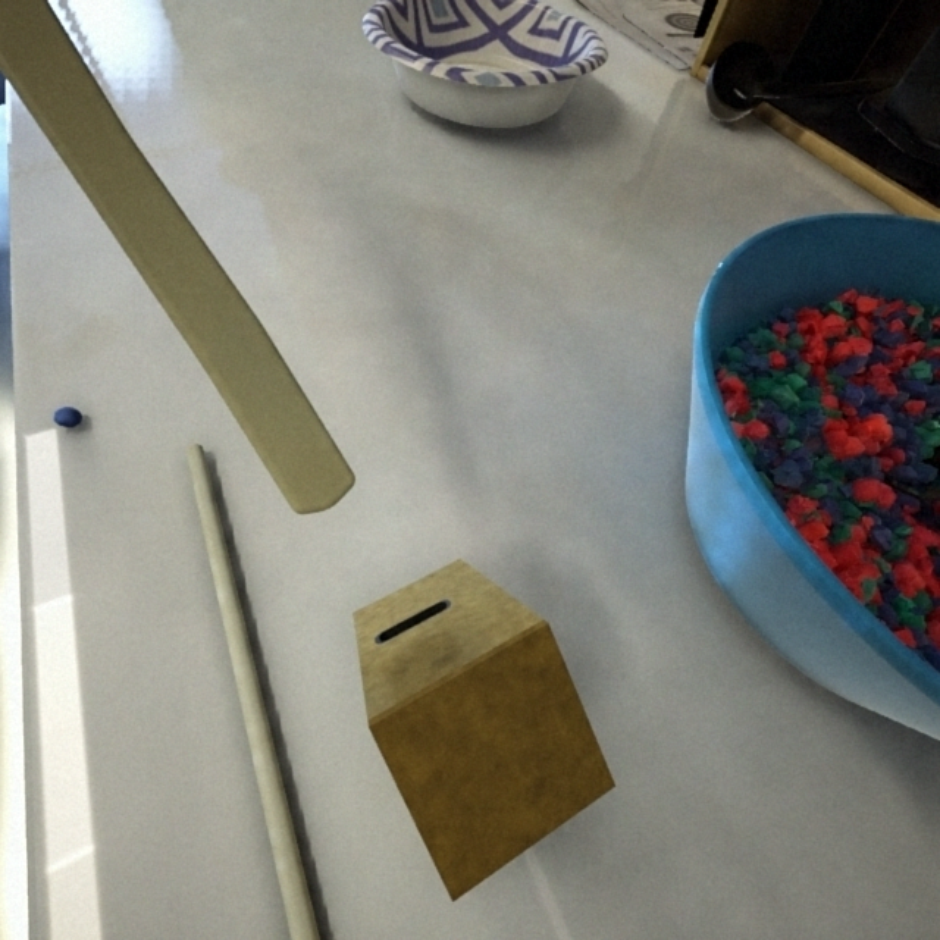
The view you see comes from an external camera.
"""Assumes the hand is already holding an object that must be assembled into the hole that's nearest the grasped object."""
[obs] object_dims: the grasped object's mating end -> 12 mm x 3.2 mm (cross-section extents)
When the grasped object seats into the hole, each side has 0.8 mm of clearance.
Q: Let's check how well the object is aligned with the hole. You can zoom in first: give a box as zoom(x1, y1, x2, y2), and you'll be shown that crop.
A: zoom(100, 220, 560, 680)
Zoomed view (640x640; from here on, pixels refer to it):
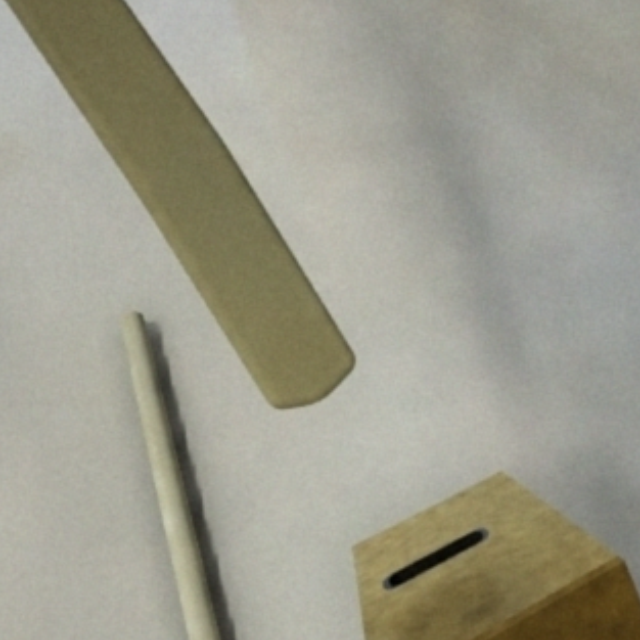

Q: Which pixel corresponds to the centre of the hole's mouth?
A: [436, 557]

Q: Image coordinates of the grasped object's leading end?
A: [324, 398]

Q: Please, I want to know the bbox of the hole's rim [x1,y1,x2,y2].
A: [389, 531, 483, 586]

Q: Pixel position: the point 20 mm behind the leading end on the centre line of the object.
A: [240, 253]

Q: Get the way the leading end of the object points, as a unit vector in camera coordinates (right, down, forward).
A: [0.41, 0.87, 0.30]

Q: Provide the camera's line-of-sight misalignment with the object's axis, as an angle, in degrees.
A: 77

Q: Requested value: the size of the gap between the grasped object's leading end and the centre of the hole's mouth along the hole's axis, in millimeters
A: 25

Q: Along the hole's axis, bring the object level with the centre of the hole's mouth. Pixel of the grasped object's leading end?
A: [405, 574]

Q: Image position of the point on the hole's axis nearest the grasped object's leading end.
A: [357, 383]

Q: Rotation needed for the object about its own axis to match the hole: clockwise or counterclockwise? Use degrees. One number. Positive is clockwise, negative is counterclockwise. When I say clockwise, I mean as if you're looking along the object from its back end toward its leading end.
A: 8

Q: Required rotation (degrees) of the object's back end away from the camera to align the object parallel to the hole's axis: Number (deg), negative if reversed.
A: 9

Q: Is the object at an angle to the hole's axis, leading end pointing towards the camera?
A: no

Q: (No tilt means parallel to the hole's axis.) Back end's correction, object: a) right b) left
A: a

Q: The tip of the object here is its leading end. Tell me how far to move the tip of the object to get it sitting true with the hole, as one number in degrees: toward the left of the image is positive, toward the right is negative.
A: 5°

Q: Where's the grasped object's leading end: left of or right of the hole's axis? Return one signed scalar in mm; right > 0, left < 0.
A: -4

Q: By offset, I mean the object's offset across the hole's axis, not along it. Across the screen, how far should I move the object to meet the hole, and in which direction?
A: 4 mm to the right

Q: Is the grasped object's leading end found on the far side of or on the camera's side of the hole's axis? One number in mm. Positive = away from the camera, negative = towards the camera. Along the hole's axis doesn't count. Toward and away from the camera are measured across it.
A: 0
